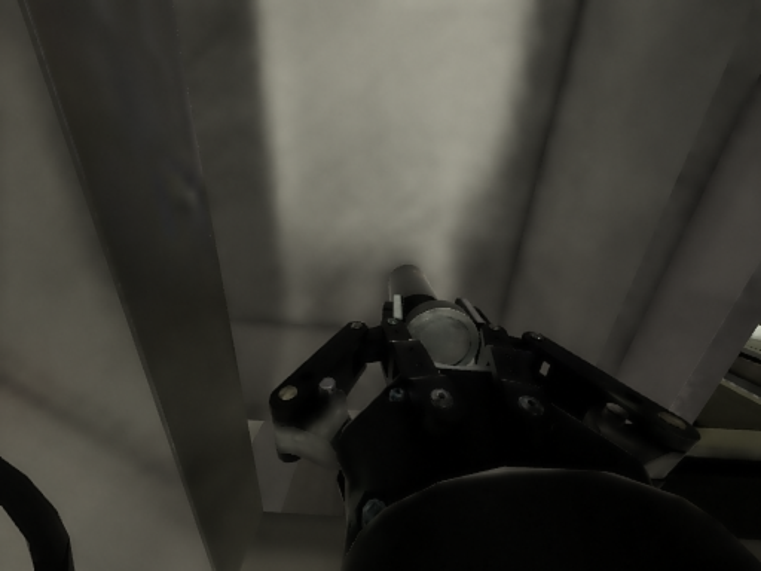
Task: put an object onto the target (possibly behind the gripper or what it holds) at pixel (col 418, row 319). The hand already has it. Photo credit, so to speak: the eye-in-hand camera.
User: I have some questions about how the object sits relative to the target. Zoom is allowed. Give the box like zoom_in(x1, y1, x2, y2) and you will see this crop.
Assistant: zoom_in(330, 230, 500, 400)
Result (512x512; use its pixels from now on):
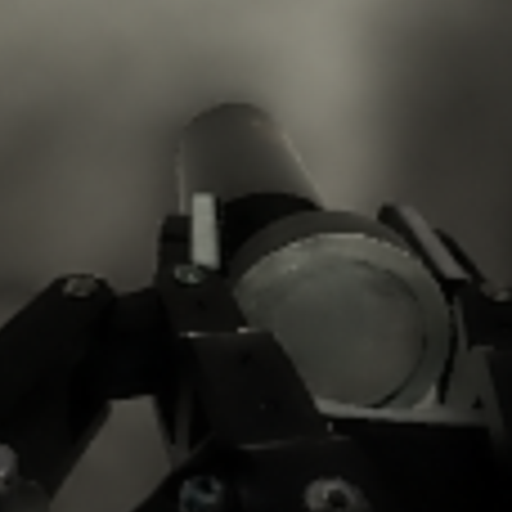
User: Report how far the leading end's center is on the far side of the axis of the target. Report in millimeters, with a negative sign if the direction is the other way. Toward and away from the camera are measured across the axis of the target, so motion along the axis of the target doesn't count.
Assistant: -7.1
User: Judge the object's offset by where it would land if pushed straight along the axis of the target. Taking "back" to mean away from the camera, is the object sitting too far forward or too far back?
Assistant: too far forward
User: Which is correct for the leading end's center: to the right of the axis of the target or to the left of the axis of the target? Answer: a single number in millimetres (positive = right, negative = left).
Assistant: +8.6
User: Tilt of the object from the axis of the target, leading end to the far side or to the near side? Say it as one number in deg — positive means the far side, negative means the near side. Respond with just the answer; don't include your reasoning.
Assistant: +3
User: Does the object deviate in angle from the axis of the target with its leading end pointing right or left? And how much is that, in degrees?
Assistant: right, 1°
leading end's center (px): (321, 307)
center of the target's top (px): (266, 268)
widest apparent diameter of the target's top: 165 px
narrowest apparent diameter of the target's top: 146 px
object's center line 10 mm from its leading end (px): (330, 333)
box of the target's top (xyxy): [183, 191, 348, 338]
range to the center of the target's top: 17.7 cm
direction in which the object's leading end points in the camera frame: [0.06, -0.28, 0.96]
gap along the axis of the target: 35.0 mm
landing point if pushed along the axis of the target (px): (291, 232)
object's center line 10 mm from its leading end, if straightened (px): (332, 336)
